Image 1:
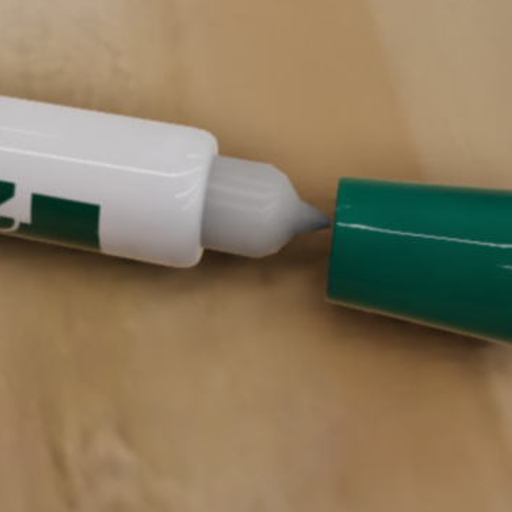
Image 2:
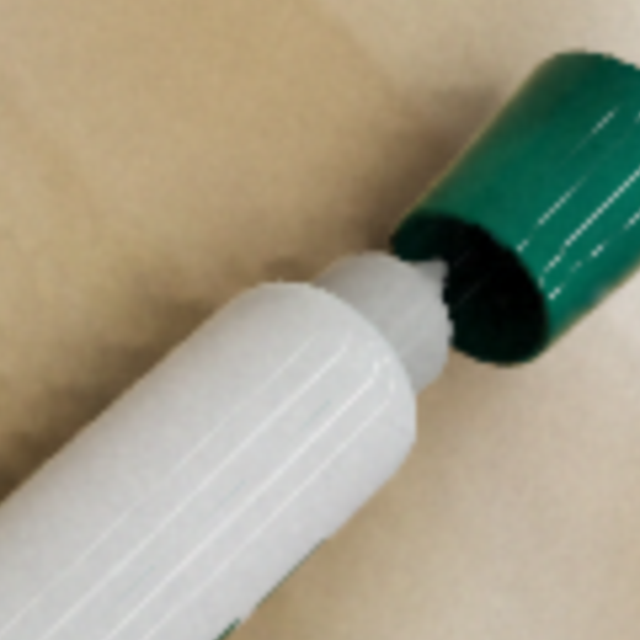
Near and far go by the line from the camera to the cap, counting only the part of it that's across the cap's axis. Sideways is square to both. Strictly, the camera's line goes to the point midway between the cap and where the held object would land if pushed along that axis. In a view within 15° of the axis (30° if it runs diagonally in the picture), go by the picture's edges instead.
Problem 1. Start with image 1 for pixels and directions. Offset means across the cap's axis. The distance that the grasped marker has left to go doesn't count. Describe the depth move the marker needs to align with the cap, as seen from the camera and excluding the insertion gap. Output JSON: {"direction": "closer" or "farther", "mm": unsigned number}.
{"direction": "closer", "mm": 2}

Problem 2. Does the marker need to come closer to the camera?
Yes.

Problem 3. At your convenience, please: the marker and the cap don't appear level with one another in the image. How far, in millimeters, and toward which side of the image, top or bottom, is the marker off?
Toward the top, 2 mm

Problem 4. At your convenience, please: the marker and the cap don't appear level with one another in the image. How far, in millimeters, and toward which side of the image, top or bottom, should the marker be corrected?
Toward the bottom, 2 mm

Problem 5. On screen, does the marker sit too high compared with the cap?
Yes
